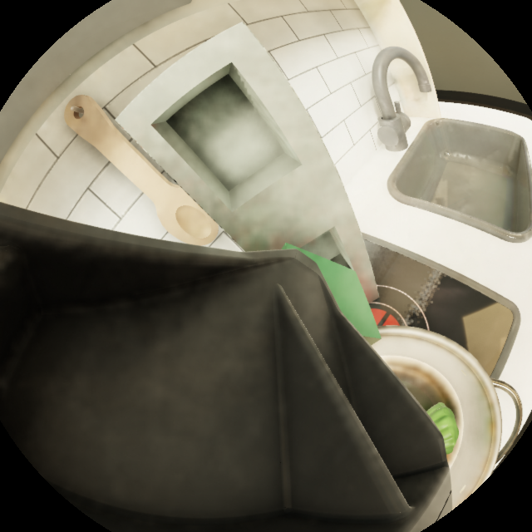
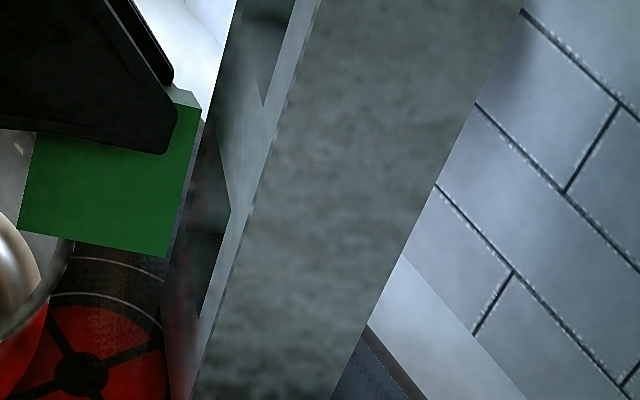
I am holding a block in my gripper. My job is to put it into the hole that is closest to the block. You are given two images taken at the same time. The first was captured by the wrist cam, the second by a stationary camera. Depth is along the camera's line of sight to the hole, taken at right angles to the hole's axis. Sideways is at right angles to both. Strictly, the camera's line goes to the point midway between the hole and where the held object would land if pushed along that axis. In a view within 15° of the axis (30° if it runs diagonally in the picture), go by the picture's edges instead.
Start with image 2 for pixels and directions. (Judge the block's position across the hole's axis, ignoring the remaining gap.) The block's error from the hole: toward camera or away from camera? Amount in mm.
Toward camera, 3 mm.

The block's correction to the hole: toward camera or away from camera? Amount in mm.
Away from camera, 3 mm.

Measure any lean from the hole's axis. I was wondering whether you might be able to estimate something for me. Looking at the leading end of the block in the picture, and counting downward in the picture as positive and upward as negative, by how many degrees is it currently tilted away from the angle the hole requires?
+10°

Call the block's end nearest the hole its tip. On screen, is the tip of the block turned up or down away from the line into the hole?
down

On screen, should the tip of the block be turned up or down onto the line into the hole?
up

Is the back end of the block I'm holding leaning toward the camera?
No.

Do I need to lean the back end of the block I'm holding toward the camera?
Yes.

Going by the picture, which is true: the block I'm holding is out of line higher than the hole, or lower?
higher
